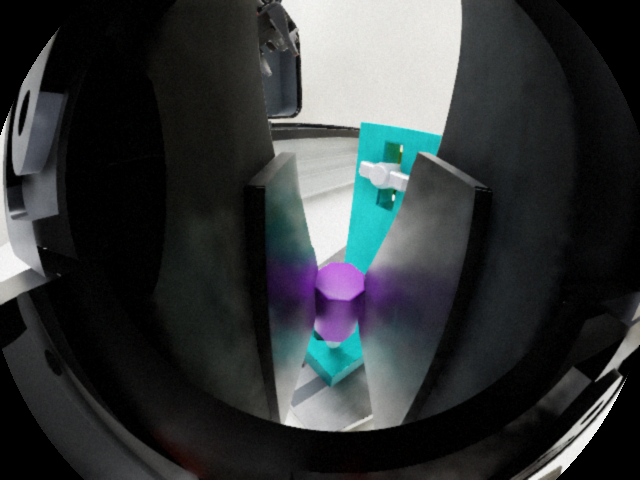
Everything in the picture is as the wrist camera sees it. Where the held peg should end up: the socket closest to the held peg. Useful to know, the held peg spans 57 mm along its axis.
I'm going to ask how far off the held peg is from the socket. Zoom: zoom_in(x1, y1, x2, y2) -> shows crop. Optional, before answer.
zoom_in(270, 300, 370, 400)
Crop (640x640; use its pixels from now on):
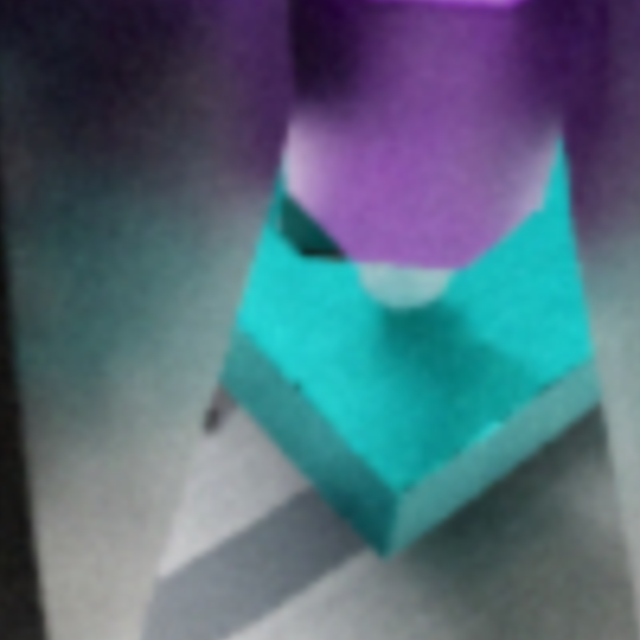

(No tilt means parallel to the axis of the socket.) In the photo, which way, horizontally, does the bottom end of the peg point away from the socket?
Right

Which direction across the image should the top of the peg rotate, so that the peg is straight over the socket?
Right

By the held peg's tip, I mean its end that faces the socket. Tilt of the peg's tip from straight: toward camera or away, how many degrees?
Away, 12°

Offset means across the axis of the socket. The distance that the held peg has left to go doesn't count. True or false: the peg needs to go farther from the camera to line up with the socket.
True

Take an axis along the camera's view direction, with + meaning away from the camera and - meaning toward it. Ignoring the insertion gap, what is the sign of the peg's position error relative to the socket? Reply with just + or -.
-
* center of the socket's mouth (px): (329, 210)
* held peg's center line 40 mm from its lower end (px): (431, 36)
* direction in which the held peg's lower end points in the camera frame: [0.00, 0.75, 0.66]
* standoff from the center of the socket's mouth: 2.6 mm
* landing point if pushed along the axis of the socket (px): (398, 299)
